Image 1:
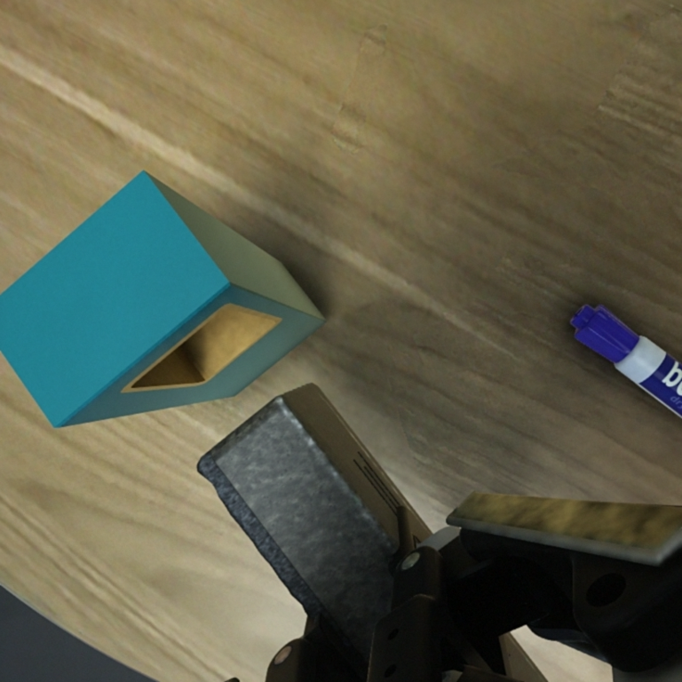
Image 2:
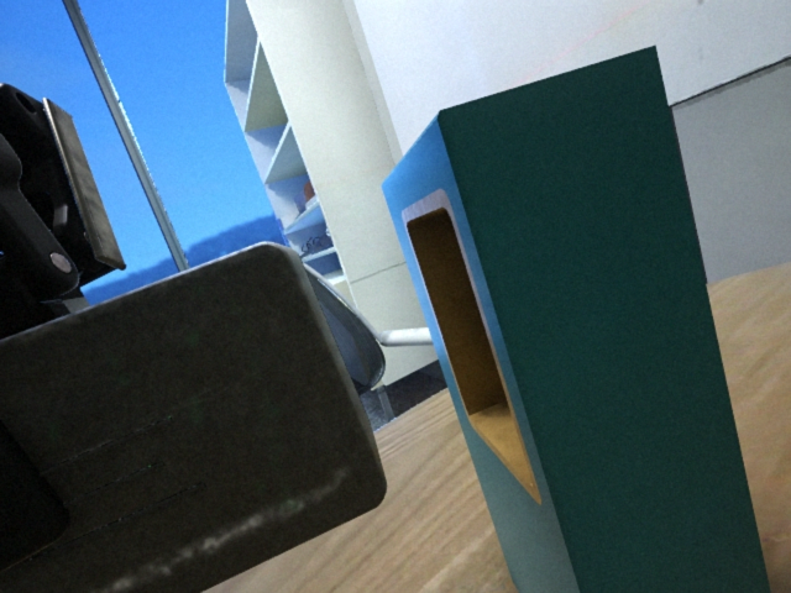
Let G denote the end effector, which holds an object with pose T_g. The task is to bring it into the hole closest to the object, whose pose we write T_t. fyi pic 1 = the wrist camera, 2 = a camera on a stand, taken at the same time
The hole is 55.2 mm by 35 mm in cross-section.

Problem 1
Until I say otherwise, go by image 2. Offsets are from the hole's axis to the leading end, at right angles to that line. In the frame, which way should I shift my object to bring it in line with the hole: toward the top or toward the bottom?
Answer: bottom

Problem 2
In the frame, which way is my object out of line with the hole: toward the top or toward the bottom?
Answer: top

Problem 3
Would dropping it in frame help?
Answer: Yes

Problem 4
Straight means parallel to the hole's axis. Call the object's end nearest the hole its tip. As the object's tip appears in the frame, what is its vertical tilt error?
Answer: Tip tilted up

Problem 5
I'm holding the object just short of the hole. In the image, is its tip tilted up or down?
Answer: Up

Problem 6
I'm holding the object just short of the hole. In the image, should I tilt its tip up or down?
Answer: Down

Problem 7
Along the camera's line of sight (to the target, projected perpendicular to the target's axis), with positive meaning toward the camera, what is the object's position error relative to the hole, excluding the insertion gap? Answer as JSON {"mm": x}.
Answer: {"mm": 3.1}
